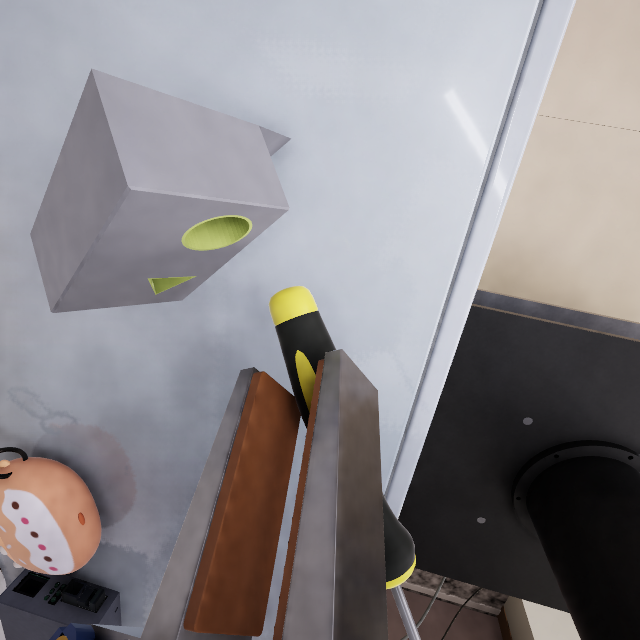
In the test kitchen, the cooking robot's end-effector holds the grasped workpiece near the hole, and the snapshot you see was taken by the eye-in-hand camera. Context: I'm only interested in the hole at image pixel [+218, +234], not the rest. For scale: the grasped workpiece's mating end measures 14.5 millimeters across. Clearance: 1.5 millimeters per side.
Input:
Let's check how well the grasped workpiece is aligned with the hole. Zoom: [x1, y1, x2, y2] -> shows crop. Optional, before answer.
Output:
[110, 130, 380, 400]
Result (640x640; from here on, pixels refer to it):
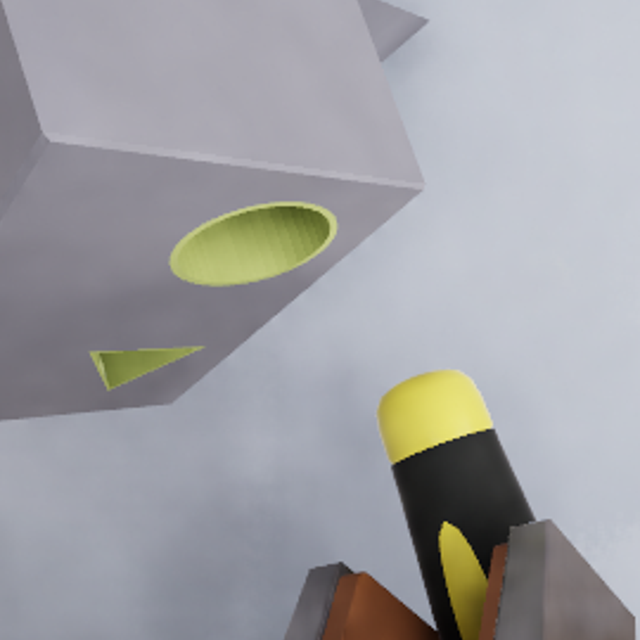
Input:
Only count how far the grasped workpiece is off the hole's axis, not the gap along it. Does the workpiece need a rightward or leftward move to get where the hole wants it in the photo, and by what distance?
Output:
Leftward, 12.8 mm
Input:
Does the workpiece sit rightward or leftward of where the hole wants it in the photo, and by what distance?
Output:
Rightward, 12.8 mm
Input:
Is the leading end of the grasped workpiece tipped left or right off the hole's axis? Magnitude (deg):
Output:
Left, 0.7 degrees
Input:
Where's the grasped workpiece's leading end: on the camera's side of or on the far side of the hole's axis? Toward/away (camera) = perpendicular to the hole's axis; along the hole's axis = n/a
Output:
Far side
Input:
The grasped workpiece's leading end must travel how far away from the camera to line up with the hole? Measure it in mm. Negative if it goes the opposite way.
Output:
-9.7
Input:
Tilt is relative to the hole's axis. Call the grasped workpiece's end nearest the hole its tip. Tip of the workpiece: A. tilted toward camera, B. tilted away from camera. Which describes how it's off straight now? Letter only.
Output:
A
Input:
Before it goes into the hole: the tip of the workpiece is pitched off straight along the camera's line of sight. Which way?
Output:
Toward the lens
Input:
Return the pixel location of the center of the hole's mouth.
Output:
(256, 246)
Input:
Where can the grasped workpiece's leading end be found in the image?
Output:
(417, 378)
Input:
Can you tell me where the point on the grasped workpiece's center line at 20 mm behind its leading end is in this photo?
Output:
(473, 530)
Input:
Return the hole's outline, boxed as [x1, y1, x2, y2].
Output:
[178, 206, 330, 282]
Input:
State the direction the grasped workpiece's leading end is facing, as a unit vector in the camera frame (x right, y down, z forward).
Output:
[-0.35, -0.93, 0.07]
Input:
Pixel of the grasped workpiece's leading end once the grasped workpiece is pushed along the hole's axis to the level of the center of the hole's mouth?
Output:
(369, 246)
